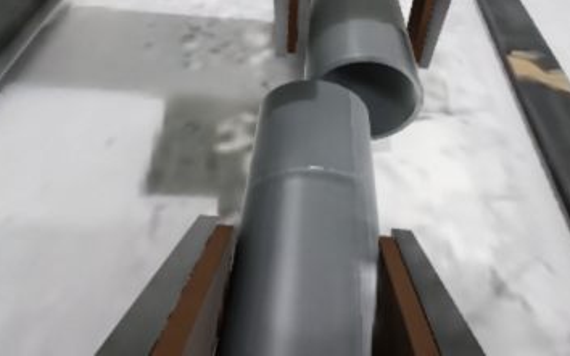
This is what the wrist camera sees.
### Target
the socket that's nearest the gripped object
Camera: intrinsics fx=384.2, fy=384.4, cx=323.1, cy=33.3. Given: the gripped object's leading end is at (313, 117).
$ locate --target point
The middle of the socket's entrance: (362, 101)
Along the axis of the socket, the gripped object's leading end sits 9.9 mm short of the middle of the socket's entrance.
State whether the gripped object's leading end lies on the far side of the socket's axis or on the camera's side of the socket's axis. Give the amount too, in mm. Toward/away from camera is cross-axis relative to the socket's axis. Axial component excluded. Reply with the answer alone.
Camera's side, 4.9 mm

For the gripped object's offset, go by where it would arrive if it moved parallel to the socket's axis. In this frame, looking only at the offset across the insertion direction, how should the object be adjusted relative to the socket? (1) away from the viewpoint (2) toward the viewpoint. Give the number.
1

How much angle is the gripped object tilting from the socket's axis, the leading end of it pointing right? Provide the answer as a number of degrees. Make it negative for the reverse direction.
1

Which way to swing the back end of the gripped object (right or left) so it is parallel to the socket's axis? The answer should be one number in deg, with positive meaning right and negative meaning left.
1

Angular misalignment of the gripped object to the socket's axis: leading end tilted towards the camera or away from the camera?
Towards

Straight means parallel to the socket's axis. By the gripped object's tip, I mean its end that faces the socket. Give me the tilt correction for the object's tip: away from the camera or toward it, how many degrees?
Away from the camera, 3°

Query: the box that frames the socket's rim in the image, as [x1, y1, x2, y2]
[309, 60, 417, 135]

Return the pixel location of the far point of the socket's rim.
(361, 136)

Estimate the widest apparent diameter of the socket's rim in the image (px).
108 px

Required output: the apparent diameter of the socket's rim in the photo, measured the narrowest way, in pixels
75 px

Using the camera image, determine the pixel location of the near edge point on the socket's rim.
(363, 60)

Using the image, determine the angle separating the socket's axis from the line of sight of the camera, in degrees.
47°

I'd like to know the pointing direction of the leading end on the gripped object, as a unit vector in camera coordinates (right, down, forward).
[0.04, -0.64, 0.77]

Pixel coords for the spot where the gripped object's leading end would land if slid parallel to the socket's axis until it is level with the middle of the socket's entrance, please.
(315, 88)

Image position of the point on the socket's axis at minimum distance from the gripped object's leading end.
(364, 130)
